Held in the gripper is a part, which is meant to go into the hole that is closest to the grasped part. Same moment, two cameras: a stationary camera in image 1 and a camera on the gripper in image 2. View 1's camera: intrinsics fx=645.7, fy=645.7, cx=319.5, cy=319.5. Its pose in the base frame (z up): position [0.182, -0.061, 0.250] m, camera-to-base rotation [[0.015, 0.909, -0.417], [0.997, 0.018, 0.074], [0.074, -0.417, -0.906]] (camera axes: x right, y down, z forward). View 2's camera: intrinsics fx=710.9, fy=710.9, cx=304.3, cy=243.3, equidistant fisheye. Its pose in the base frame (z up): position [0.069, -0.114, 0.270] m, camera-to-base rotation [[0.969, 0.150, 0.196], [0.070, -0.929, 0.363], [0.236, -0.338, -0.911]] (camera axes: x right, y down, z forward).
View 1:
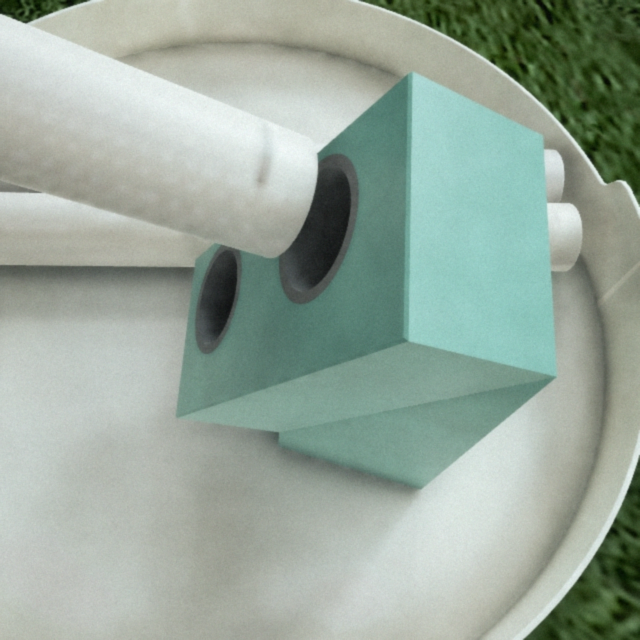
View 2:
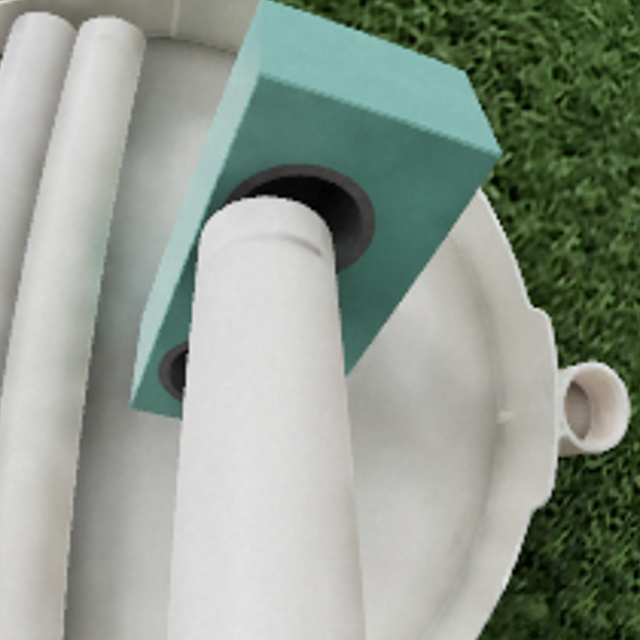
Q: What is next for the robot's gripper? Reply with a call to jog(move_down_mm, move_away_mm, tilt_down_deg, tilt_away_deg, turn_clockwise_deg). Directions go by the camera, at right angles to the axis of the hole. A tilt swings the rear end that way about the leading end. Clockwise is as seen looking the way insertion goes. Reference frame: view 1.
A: jog(4.8, -5.3, 0, 0, 0)
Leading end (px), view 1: (286, 198)
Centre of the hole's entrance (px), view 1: (315, 229)
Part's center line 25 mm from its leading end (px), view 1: (185, 163)
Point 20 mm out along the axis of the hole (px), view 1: (237, 204)
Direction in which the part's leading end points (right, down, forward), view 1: [0.86, 0.21, 0.47]
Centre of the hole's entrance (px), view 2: (297, 227)
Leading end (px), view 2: (266, 247)
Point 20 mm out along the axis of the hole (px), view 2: (300, 290)
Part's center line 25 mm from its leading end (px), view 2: (265, 333)
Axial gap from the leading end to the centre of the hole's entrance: 7.0 mm
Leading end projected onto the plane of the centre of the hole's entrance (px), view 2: (266, 226)
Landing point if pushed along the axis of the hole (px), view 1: (312, 206)
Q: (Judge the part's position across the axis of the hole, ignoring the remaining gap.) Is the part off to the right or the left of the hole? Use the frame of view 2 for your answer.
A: It's off to the left.
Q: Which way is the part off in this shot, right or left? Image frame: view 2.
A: It's off to the left.
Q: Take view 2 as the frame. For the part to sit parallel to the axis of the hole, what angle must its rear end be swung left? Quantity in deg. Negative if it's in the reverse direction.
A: -1
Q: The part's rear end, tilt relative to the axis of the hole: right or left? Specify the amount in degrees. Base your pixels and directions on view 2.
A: 1 degree left
